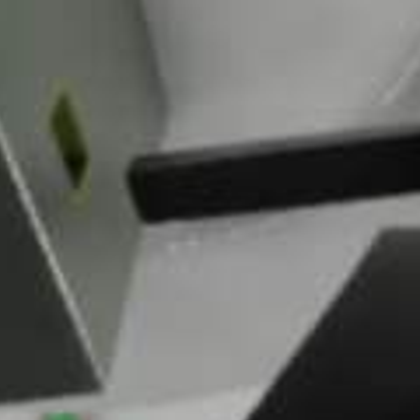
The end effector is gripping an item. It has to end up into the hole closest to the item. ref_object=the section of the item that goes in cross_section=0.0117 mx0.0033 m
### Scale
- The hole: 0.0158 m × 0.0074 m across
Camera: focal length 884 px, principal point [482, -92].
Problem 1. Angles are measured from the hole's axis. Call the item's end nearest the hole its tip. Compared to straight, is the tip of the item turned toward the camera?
No
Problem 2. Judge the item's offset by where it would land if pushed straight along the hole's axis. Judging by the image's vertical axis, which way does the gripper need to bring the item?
Up
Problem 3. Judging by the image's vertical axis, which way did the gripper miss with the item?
Down
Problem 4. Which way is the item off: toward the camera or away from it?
Away from the camera, 5.4 mm.
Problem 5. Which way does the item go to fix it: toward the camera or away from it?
Toward the camera, 5.4 mm.
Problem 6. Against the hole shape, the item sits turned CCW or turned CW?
CW
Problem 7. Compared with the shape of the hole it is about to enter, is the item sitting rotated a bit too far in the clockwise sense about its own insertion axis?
Yes
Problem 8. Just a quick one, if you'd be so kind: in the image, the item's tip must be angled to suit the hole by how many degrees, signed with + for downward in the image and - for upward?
-1.7°
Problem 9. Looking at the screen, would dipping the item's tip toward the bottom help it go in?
No
